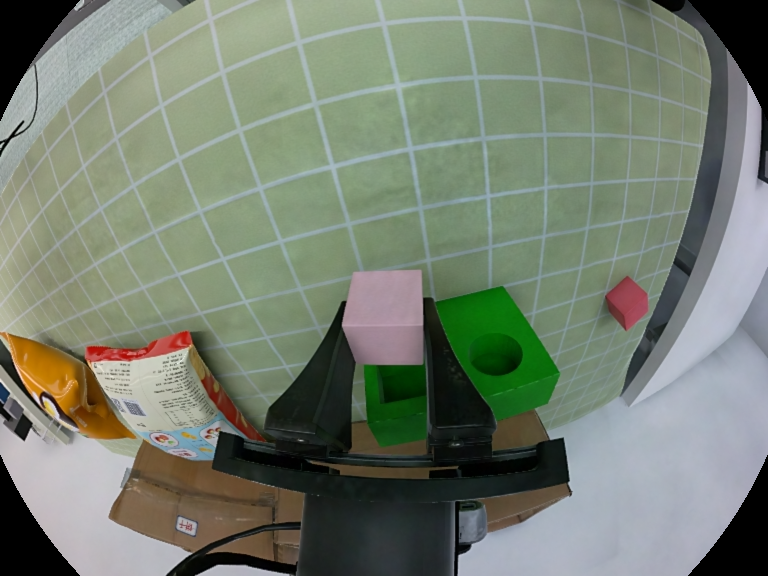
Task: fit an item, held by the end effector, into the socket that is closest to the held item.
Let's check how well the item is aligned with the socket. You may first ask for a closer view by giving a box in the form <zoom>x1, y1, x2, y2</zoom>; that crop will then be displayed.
<zoom>300, 290, 480, 470</zoom>
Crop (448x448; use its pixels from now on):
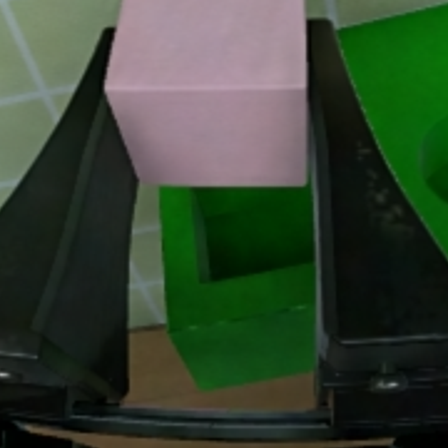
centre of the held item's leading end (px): (227,119)
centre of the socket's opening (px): (263,211)
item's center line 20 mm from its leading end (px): (218,62)
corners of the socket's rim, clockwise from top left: (188,172), (320,144), (350,253), (198,284)
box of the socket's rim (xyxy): [188, 144, 350, 284]
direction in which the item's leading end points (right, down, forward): [0.11, 0.70, 0.71]
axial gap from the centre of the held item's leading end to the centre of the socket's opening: 32 mm
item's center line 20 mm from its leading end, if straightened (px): (209,51)
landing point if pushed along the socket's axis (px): (250,204)
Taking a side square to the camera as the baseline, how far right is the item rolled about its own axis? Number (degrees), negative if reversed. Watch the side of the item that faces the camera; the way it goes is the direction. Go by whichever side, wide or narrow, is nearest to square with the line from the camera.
-11
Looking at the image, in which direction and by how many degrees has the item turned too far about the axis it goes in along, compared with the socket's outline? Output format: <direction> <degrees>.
clockwise 11
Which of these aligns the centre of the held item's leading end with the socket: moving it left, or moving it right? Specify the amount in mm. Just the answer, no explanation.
3 mm right
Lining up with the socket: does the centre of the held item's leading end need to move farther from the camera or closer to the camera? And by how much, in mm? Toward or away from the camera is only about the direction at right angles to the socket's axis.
3 mm closer
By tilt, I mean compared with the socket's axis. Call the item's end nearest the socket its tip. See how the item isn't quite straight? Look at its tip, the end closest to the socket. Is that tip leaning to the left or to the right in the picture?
Left
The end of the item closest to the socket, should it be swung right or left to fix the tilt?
It should be swung right.
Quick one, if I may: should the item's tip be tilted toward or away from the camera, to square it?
Toward
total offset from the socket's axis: 4 mm
